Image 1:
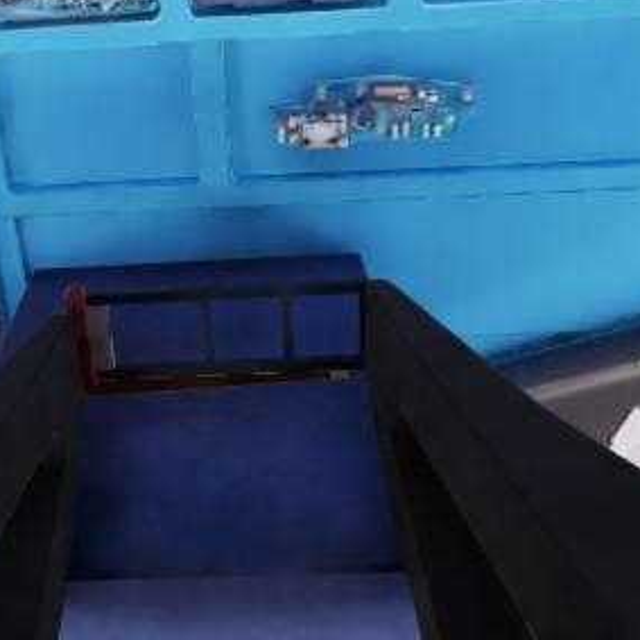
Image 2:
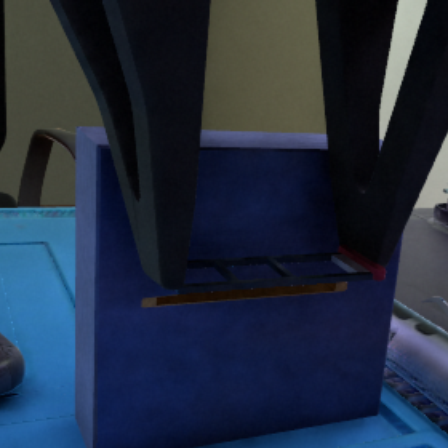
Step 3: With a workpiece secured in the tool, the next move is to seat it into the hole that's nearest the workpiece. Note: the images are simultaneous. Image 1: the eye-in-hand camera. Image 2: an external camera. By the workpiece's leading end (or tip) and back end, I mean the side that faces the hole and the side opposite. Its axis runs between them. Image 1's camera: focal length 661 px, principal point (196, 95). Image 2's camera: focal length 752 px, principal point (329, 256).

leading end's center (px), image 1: (223, 382)
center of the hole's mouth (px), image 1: (202, 384)
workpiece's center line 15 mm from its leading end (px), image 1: (216, 290)
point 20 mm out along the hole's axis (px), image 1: (192, 278)
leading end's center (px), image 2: (256, 254)
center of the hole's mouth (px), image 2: (251, 290)
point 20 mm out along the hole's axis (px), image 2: (290, 325)
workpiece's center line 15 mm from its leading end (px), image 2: (288, 279)
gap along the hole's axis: 10.7 mm
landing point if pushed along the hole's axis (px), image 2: (237, 238)
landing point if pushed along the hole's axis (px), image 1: (228, 441)

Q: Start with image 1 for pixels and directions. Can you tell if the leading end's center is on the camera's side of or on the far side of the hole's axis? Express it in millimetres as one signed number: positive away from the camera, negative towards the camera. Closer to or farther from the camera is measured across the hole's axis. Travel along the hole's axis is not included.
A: -12.1

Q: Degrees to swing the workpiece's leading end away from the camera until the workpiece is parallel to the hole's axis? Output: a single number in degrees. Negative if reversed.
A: 0.2

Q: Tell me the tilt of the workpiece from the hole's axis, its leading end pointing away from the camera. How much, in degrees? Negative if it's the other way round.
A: -0.2

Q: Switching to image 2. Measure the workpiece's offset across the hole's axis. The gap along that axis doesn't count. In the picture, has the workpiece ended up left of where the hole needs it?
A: Yes

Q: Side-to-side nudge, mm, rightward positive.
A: 2.7 mm
